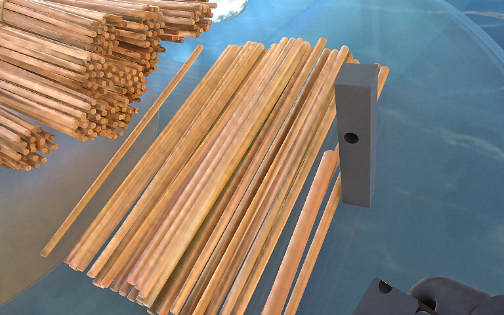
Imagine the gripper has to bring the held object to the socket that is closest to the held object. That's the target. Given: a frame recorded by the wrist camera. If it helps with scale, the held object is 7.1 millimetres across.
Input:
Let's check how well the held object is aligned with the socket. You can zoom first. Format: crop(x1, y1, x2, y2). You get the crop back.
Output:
crop(290, 100, 400, 210)
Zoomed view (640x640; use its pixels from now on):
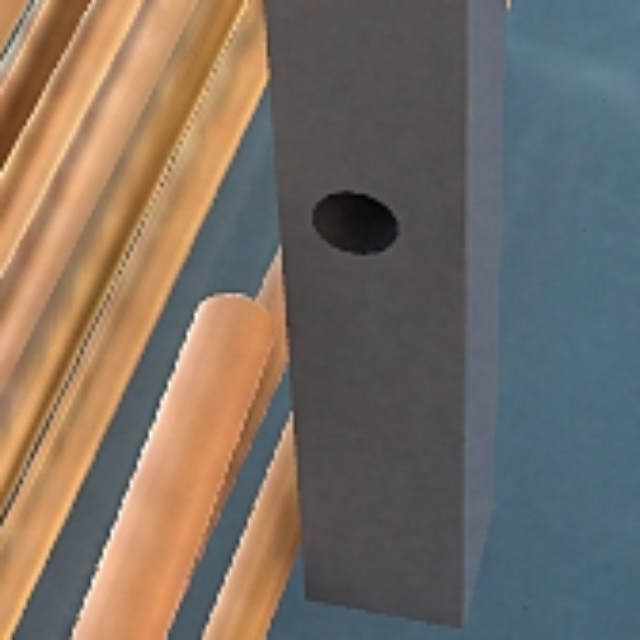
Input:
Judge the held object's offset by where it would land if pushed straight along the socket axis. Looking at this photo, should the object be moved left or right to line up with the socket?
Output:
It should be moved right.
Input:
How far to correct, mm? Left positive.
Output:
-7.0 mm
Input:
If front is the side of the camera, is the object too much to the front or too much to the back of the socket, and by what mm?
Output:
Too much to the back, 2.1 mm.
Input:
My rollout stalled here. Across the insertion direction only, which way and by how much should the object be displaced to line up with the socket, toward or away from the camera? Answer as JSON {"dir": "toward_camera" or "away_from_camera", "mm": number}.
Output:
{"dir": "toward_camera", "mm": 2.1}
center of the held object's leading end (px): (237, 319)
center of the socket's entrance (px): (355, 223)
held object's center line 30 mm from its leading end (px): (139, 581)
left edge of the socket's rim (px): (312, 210)
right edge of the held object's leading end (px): (277, 332)
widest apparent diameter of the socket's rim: 90 px
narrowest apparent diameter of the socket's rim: 61 px
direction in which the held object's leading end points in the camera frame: [0.38, -0.71, 0.59]
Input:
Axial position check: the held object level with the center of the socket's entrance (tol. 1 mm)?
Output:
no
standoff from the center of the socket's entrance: 13.4 mm
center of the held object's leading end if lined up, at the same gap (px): (320, 329)
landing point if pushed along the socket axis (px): (274, 215)
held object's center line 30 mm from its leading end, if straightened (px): (143, 584)
